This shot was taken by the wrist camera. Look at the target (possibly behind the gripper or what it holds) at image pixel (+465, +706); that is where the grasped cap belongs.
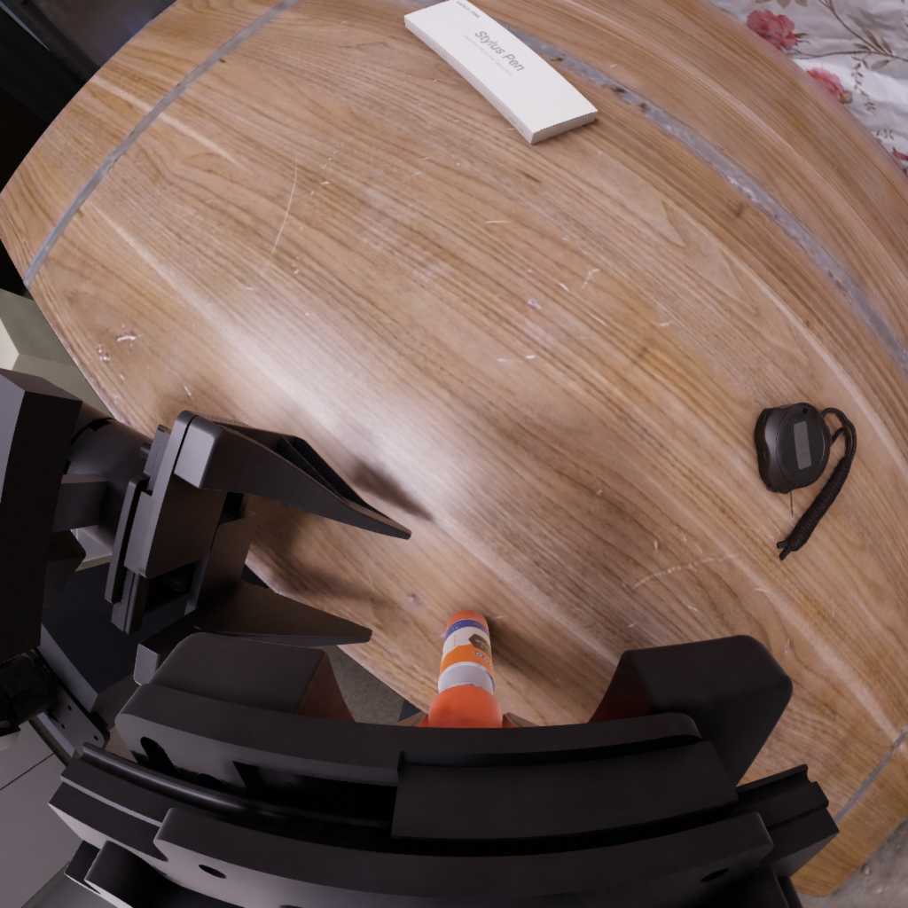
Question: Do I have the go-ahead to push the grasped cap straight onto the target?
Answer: Not yet. Move the grasped cap 11.0 mm away from the viewer. Then slide it straight on.
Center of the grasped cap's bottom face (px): (464, 714)
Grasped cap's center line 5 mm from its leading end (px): (464, 721)
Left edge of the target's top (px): (437, 706)
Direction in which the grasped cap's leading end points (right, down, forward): [0.02, 0.03, 1.00]
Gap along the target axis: 24.3 mm
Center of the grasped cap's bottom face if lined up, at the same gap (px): (465, 737)
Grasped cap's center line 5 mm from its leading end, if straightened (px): (464, 721)
